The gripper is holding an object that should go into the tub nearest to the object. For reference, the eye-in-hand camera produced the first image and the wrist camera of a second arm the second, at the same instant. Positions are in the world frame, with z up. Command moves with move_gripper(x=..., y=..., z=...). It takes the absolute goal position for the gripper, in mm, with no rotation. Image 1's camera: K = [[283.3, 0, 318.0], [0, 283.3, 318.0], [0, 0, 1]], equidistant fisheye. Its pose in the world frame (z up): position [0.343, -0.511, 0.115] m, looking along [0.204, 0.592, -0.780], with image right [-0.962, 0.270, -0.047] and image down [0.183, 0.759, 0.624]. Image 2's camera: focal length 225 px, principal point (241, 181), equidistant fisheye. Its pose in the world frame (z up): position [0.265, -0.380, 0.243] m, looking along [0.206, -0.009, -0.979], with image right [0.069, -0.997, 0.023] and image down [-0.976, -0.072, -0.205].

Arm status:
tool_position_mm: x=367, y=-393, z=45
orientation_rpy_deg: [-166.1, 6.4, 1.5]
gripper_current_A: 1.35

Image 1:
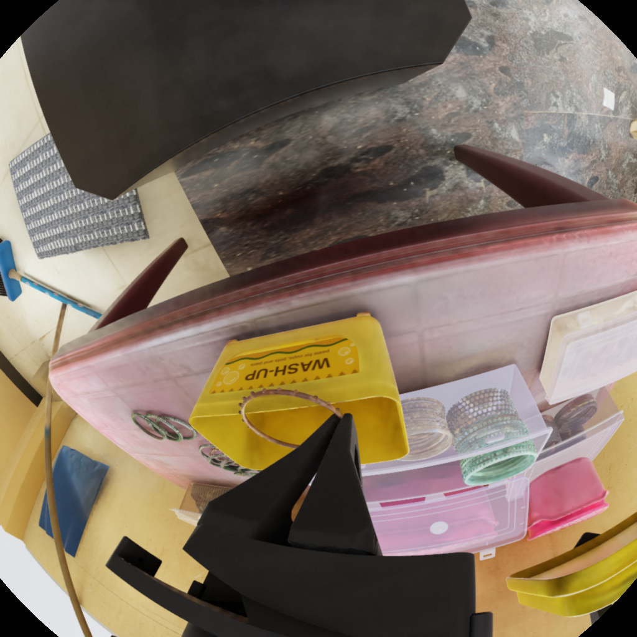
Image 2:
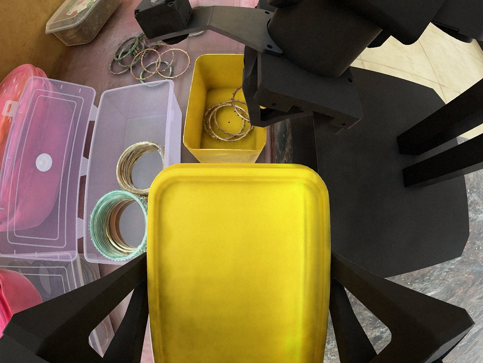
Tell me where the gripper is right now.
x=367, y=-393, z=45
